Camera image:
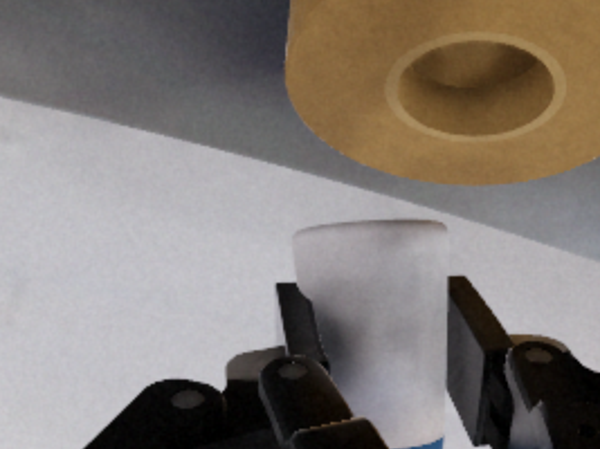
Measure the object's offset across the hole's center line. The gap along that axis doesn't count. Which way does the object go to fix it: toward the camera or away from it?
Toward the camera, 10 mm.
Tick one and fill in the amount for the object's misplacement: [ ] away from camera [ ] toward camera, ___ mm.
Away from camera, 10 mm
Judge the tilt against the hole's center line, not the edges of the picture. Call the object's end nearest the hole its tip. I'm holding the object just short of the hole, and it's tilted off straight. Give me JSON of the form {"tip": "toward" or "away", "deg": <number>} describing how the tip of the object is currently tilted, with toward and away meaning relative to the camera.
{"tip": "toward", "deg": 21.9}
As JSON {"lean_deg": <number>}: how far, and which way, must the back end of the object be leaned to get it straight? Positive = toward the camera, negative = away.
{"lean_deg": 21.9}
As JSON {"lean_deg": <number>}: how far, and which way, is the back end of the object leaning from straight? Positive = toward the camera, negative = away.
{"lean_deg": -21.9}
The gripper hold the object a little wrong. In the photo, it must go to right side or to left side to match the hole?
Right side
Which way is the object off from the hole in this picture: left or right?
left
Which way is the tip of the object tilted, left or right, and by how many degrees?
Left, 4.6 degrees
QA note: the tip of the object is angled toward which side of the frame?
Left
